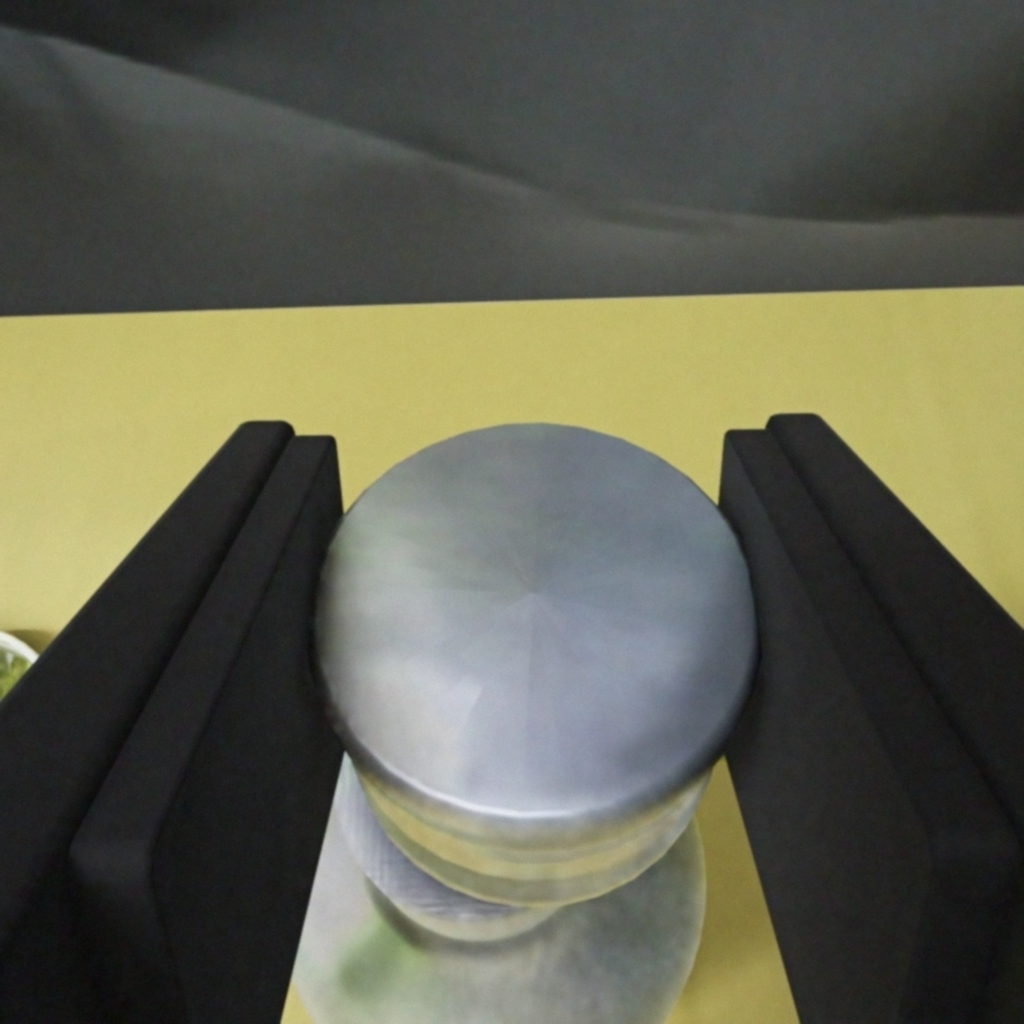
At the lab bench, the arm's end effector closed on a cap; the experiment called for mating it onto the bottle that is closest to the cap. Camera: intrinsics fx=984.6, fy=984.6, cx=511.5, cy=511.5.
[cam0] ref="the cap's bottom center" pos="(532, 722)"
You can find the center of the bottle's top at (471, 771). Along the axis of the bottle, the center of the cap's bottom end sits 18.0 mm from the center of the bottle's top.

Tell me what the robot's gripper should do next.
Tilt the cap's top 4° down in the image, pivoting on its bottom. Move the cap 5.9 mm left. Then guide it straight on.
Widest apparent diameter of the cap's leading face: 356 px
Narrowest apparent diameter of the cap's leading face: 340 px
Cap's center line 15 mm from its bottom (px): (533, 643)
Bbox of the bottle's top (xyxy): [331, 641, 608, 920]
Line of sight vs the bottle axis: 14°
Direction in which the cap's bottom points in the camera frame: [0.01, 0.54, 0.84]
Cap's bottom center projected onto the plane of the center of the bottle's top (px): (531, 775)
